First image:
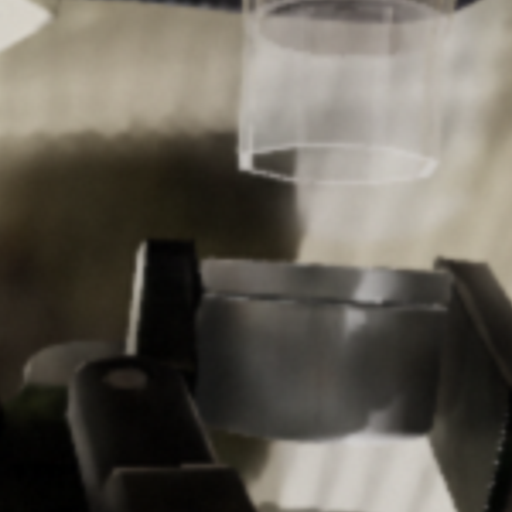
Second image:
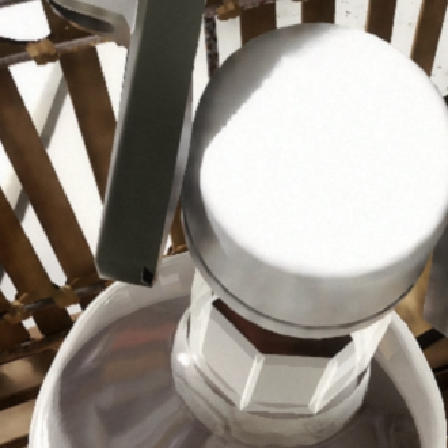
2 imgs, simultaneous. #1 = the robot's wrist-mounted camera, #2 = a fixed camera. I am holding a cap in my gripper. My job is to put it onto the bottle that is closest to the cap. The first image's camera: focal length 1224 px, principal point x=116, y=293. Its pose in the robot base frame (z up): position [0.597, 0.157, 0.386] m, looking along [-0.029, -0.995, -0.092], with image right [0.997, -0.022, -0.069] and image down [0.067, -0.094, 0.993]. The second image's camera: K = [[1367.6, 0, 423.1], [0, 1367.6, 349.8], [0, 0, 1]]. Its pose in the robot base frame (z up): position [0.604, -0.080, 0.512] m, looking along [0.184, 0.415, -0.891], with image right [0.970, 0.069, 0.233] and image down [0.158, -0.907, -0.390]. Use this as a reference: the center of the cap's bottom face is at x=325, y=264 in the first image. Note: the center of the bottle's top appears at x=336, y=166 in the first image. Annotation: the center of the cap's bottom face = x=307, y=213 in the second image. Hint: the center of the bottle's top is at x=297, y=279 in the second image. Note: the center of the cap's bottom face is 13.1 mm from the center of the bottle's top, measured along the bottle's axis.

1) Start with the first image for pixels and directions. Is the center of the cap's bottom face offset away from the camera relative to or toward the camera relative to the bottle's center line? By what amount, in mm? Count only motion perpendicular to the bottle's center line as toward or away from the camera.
Toward, 2.5 mm
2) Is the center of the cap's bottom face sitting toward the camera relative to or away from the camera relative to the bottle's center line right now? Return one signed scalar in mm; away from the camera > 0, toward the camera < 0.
-2.5
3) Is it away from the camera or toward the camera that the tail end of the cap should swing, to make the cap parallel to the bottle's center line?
Toward
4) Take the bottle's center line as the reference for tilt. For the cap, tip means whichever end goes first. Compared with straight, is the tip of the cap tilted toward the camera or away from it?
The tip is tilted 7° toward the camera.
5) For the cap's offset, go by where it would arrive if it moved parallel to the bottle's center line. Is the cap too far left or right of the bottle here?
left
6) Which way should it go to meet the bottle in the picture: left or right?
Right
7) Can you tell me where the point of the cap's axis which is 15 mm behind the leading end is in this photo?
x=318, y=383
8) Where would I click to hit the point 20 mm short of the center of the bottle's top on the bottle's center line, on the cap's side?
x=327, y=320
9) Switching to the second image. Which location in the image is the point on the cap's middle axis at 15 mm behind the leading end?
x=328, y=165
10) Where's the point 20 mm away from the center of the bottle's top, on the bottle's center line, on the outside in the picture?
x=323, y=204
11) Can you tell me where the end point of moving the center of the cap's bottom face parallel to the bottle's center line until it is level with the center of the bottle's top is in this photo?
x=291, y=261
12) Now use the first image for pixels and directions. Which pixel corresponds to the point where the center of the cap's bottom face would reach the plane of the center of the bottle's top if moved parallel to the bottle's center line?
x=330, y=161
